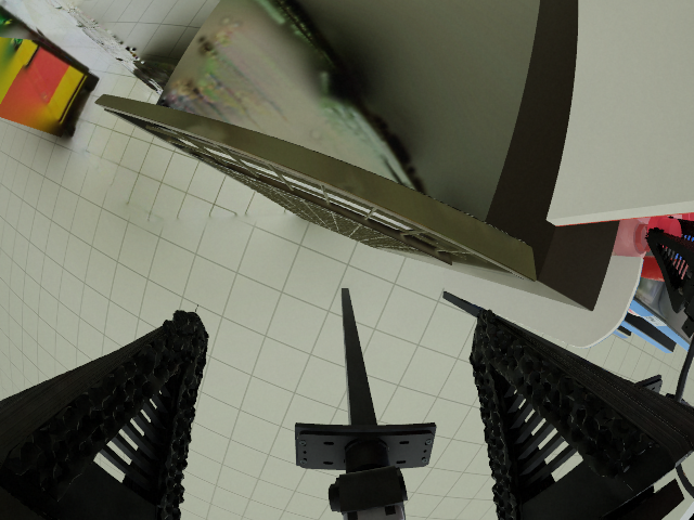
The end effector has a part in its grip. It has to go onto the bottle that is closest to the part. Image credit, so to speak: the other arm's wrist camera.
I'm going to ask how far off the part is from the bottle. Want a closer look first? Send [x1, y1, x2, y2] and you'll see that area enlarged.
[584, 170, 694, 280]
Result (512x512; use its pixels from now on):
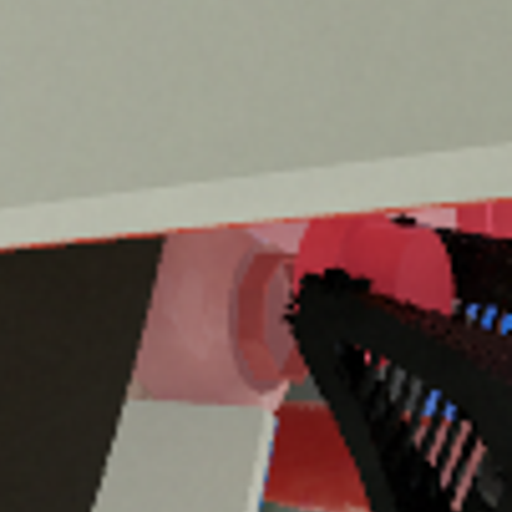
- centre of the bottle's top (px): (293, 317)
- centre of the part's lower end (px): (336, 287)
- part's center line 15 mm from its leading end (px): (385, 292)
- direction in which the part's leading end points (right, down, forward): [0.04, -0.14, 0.99]
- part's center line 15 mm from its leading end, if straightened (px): (387, 287)
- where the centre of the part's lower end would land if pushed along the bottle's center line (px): (288, 286)
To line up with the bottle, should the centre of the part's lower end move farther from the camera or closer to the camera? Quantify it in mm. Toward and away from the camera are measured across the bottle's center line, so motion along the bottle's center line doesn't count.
Hard to tell from this view: somewhere between 4.0 mm closer and 6.0 mm farther. I'd look again from closer, or from another side.
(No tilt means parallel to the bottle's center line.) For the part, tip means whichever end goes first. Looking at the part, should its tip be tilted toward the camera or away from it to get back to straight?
toward
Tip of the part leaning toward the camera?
No
